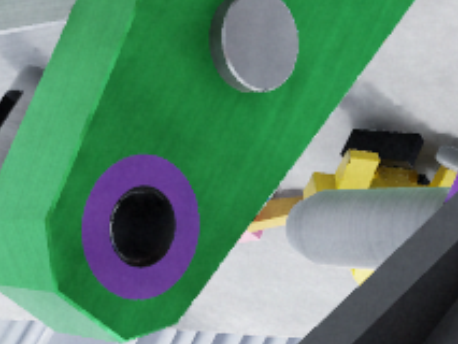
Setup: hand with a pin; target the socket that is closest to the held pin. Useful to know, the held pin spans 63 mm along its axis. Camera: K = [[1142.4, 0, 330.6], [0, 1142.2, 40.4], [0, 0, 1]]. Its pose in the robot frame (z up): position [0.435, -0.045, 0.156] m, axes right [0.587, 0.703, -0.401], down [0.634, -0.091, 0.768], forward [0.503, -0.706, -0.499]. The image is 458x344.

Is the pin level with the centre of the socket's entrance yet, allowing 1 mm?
No
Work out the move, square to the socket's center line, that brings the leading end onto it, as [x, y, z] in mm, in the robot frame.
[-0.3, 0.0, 0.5]
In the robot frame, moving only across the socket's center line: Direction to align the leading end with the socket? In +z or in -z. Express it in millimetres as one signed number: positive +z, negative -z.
+1
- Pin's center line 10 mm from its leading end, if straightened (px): (374, 229)
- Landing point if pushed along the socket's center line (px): (146, 224)
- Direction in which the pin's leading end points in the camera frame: [-0.60, 0.12, 0.79]
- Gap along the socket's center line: 29 mm
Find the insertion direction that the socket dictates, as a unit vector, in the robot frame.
[0.00, -1.00, 0.01]
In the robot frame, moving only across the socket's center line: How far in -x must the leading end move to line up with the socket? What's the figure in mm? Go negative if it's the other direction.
0
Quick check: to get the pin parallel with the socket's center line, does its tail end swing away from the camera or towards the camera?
Away
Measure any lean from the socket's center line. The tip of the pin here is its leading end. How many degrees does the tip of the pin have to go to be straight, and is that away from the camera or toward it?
8°, toward the camera
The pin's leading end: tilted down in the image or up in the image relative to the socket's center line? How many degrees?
0°
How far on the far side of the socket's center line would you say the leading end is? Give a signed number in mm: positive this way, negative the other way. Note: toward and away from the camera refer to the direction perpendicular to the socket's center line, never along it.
+1
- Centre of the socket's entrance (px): (142, 226)
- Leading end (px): (306, 227)
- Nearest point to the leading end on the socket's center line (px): (303, 230)
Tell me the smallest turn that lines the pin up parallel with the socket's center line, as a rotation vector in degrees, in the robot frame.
[-4, 0, -7]
